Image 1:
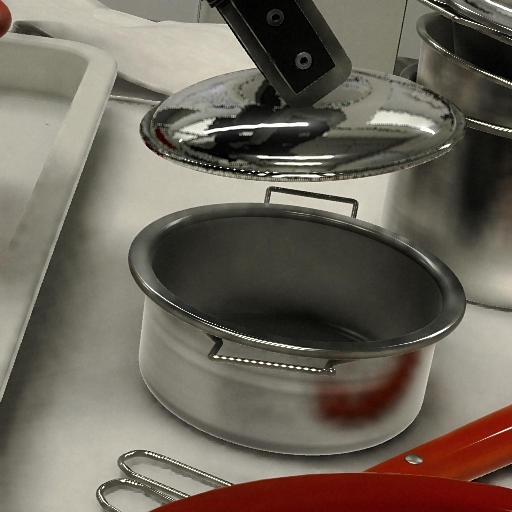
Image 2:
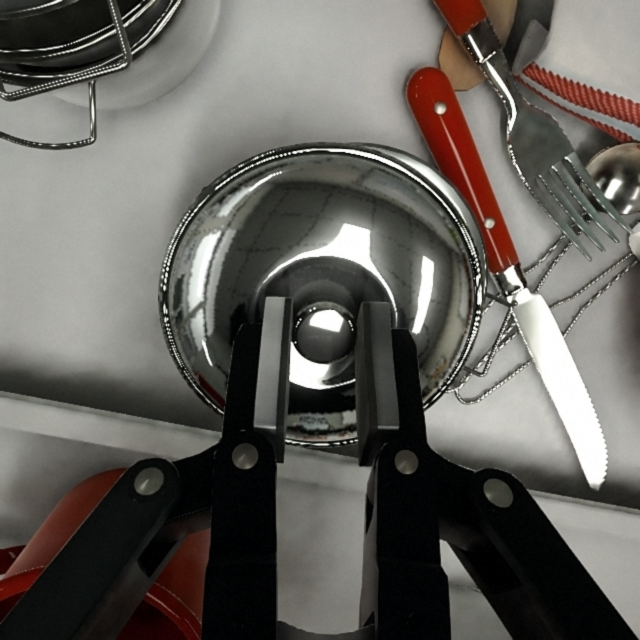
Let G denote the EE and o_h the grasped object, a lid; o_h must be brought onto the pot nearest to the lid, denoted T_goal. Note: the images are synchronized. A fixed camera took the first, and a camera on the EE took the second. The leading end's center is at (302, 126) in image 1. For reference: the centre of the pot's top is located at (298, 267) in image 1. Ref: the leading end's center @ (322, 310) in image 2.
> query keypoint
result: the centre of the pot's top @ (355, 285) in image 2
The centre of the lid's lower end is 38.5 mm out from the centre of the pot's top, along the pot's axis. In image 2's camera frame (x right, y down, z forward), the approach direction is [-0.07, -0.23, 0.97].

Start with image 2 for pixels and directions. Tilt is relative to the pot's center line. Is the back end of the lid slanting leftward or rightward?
It slants leftward.
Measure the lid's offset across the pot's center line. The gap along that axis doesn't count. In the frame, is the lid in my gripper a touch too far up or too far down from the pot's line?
down
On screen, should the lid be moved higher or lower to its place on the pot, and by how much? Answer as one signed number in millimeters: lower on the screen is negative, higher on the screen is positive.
+0.8 mm
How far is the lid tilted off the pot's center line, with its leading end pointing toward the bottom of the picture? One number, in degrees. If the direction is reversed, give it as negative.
-9.0
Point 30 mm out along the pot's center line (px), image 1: (314, 172)
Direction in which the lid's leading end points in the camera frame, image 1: [0.03, 0.91, 0.41]
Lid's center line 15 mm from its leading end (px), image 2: (324, 330)
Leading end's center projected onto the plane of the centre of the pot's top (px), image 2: (314, 287)
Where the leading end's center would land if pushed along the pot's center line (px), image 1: (283, 245)
